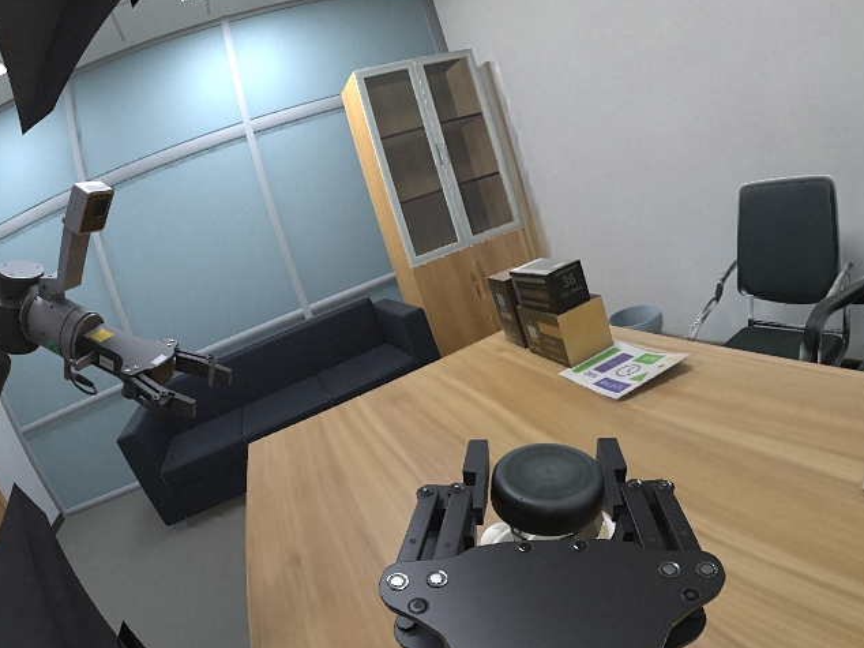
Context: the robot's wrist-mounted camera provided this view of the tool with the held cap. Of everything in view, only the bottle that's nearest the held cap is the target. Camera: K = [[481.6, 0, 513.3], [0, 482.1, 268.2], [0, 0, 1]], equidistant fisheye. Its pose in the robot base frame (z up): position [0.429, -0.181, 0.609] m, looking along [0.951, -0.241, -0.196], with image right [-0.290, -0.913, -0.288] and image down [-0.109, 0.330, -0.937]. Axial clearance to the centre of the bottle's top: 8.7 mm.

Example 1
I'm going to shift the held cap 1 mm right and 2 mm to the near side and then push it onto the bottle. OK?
No. That move goes the wrong way. Swing the held cap's upper end 18° left and 6° to the far side, pivoting on its bottom. Move the held cap 1 mm right and 2 mm to the far side. Then guide it straight on.
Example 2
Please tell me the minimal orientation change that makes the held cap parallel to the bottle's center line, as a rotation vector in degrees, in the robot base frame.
[-17, 8, 0]
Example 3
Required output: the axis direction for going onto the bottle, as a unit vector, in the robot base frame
[0.00, 0.00, -1.00]
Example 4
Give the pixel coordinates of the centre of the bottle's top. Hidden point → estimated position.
(553, 511)
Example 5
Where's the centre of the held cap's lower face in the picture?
(547, 497)
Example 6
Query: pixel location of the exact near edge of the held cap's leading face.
(559, 537)
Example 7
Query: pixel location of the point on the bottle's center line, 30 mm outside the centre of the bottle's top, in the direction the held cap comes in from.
(531, 450)
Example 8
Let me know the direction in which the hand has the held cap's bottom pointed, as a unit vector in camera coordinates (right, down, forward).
[-0.03, 0.97, 0.25]
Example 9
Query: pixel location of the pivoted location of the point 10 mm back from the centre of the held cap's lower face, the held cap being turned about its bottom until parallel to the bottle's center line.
(540, 477)
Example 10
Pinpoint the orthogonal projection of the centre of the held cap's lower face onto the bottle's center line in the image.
(547, 494)
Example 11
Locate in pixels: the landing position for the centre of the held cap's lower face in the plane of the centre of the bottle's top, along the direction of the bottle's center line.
(553, 514)
